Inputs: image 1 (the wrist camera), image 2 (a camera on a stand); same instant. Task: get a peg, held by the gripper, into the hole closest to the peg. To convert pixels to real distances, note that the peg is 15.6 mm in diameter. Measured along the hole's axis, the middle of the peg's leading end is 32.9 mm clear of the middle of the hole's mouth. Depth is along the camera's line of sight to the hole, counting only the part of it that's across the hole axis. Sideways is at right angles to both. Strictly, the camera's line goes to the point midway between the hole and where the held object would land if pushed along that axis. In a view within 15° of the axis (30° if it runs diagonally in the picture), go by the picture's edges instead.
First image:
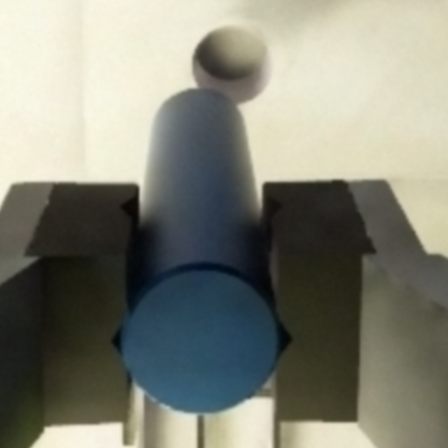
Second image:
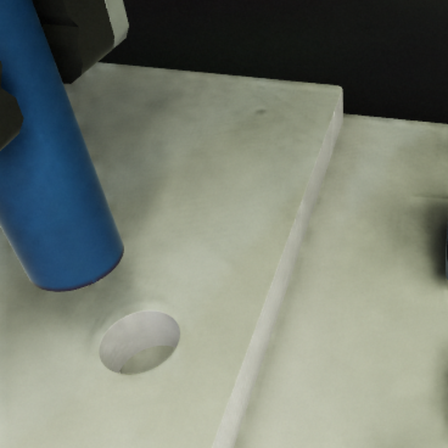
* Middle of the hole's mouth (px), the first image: (232, 65)
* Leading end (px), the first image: (198, 133)
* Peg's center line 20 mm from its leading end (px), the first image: (199, 193)
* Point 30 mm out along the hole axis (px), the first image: (239, 126)
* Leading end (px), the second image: (77, 260)
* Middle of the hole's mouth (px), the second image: (140, 340)
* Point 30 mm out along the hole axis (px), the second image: (101, 244)
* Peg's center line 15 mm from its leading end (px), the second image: (47, 194)
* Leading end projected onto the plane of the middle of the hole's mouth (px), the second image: (125, 366)
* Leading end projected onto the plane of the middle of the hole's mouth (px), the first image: (200, 64)
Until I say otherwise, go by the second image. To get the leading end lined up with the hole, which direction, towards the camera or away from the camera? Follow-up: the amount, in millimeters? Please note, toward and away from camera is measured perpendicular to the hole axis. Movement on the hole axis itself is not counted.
Away, 5.0 mm
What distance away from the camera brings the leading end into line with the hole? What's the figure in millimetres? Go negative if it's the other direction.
+5.0
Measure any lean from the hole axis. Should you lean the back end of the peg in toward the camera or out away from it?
toward
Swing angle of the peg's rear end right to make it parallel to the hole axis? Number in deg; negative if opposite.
0
